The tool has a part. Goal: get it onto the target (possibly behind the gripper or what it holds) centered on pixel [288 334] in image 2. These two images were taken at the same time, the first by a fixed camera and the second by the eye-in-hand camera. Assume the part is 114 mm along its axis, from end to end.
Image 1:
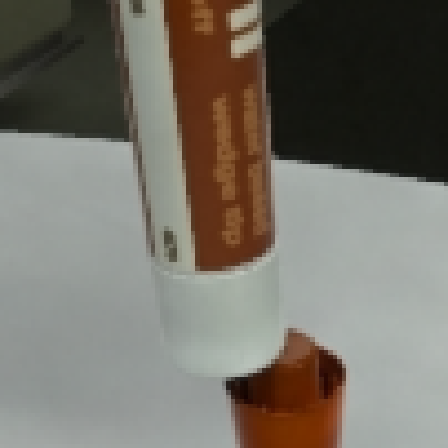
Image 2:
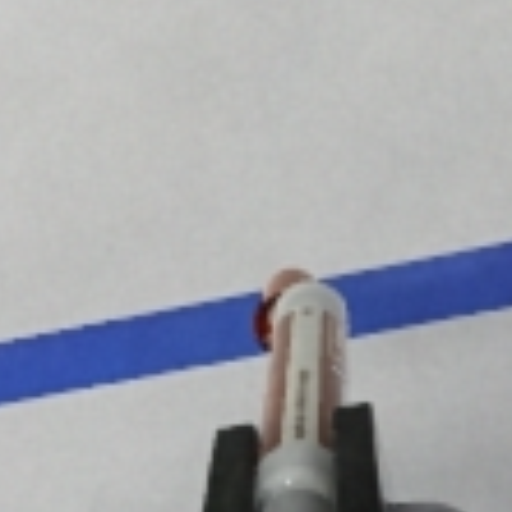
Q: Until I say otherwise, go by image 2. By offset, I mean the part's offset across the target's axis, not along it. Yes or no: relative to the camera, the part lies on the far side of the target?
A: No
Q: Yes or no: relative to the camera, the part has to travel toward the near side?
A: No
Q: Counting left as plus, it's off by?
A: -5 mm
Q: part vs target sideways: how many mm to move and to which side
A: 5 mm, left
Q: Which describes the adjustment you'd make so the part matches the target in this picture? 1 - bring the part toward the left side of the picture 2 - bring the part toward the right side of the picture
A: 1
